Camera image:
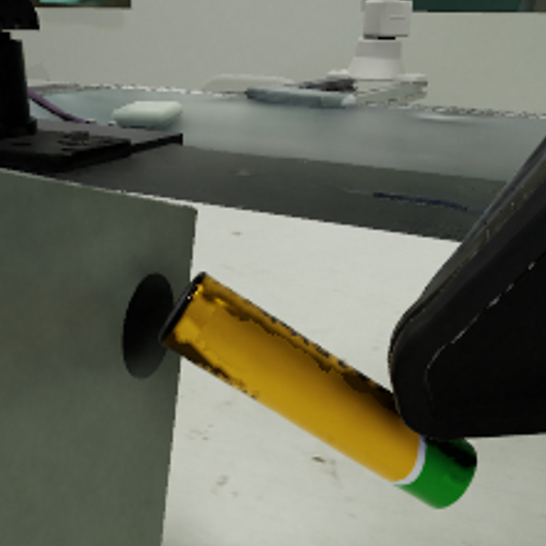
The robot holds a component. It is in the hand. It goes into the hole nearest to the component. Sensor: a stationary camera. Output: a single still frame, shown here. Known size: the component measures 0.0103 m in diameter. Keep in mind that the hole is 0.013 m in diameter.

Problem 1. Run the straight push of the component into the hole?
Not yet. Tilt the component's rear end 22° up in the image and 30° closer to the camera, pivoting on its leading end. Move the component 3.1 mm down in the image. Then guide it straight in.
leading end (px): (178, 305)
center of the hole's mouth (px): (150, 326)
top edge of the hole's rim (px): (159, 273)
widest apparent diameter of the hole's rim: 108 px
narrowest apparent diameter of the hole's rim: 49 px
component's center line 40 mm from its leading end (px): (436, 466)
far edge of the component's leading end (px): (178, 297)
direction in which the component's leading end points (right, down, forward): [-0.83, -0.53, -0.19]
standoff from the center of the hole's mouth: 2.7 mm
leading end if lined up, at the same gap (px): (170, 330)
